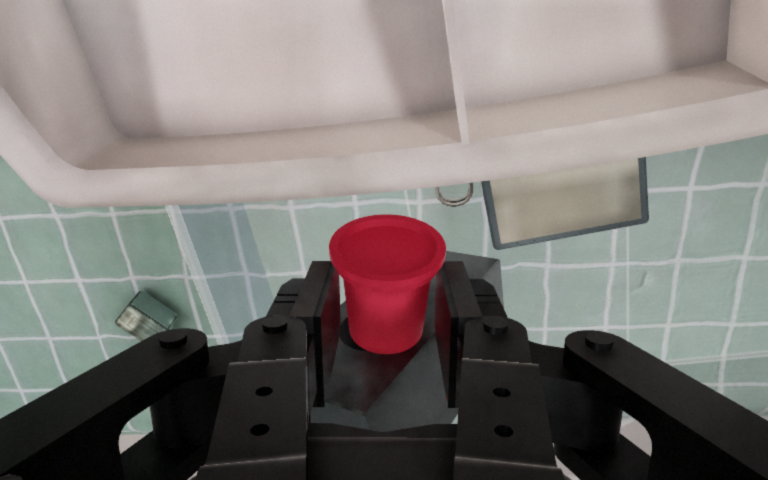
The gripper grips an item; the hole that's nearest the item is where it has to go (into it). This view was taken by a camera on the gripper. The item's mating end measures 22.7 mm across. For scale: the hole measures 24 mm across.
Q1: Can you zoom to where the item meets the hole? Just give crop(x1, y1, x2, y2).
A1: crop(290, 170, 540, 420)
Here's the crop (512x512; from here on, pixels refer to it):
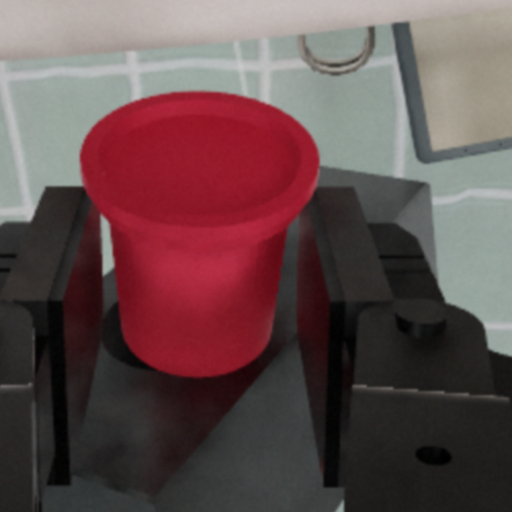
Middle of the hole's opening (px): [181, 318]
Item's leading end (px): [196, 333]
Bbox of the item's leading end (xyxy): [125, 286, 267, 385]
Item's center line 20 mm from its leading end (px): [198, 219]
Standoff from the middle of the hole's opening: 0.002 m
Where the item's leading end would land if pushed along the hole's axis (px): [198, 345]
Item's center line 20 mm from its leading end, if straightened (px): [172, 209]
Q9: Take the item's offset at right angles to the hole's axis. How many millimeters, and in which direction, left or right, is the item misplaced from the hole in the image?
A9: 2 mm, right
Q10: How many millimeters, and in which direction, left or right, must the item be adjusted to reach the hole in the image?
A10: 2 mm, left
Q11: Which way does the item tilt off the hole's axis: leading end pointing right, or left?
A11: Left
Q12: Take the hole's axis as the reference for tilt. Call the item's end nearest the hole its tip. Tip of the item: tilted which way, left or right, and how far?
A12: 9° to the left
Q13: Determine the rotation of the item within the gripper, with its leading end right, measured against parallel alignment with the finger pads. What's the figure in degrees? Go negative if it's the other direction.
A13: -1
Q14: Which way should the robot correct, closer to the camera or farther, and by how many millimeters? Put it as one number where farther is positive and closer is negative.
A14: +7 mm
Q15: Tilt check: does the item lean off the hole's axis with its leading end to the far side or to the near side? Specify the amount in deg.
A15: Far side, 9°
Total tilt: 12°
